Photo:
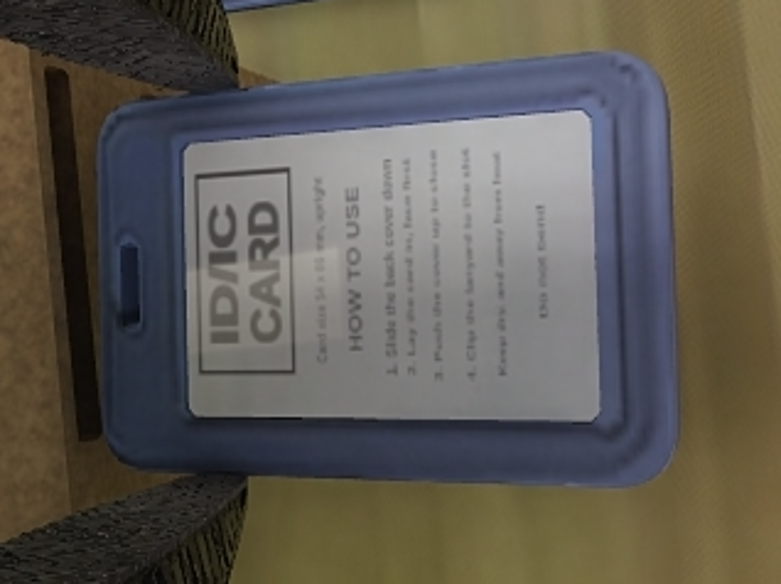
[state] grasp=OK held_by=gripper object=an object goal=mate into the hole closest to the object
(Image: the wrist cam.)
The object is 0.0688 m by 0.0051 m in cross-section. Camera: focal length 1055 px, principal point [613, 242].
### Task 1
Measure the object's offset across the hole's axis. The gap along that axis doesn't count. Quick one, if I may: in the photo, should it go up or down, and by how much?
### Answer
Up, 7 mm
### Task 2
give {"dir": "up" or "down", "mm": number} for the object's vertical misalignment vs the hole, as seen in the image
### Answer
{"dir": "down", "mm": 7}
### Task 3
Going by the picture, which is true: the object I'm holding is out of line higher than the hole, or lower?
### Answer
lower
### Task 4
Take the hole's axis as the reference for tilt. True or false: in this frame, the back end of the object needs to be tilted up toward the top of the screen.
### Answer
True
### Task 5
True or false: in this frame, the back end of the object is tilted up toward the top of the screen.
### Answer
False
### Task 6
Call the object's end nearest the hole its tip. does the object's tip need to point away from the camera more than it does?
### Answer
no
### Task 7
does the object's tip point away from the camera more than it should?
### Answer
yes
